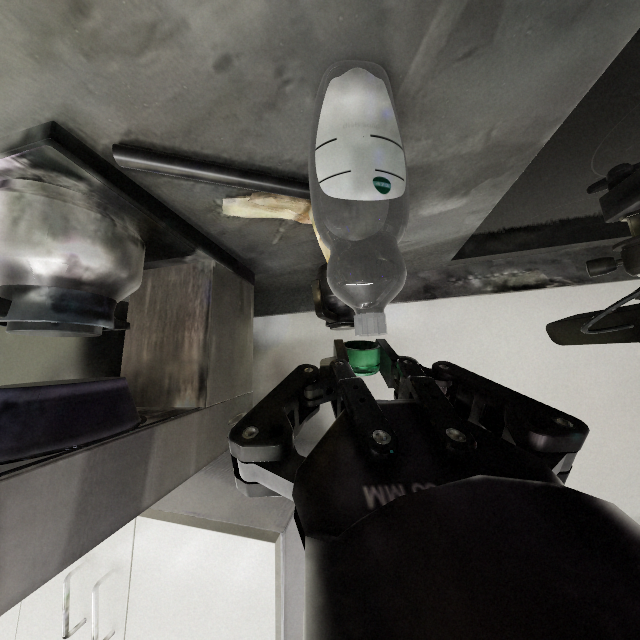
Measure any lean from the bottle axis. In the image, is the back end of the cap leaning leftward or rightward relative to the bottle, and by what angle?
Leftward, 4.5°
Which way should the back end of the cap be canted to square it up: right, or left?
It should be canted right.
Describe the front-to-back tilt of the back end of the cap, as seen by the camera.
Leaning away from the camera
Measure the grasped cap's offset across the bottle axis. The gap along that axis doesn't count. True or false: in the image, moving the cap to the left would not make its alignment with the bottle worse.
False
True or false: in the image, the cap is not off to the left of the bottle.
False
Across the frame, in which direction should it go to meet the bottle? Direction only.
right
